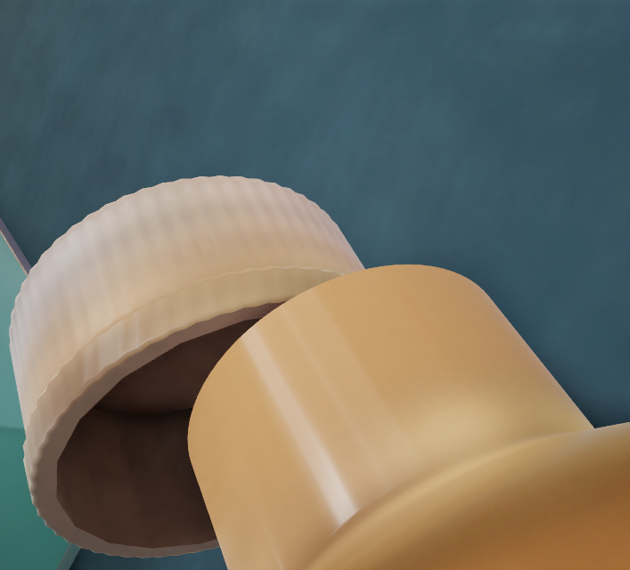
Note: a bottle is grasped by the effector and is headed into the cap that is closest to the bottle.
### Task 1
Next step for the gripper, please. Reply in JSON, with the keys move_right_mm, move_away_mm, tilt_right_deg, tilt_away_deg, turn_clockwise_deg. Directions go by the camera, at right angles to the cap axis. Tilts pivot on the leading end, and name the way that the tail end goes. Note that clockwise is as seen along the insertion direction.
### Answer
{"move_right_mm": -11.9, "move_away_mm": 4.2, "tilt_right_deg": -1, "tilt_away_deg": 6, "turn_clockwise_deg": 0}
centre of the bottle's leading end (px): (357, 400)
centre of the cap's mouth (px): (246, 440)
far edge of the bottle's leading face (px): (389, 486)
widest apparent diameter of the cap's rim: 373 px
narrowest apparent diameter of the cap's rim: 198 px
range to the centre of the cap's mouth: 9.3 cm
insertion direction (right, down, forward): [-0.45, -0.67, 0.59]
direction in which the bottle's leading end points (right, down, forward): [-0.45, -0.60, 0.66]
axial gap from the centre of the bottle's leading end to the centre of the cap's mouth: 4 mm
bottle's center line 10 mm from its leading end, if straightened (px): (398, 479)
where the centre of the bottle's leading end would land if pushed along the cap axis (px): (342, 370)
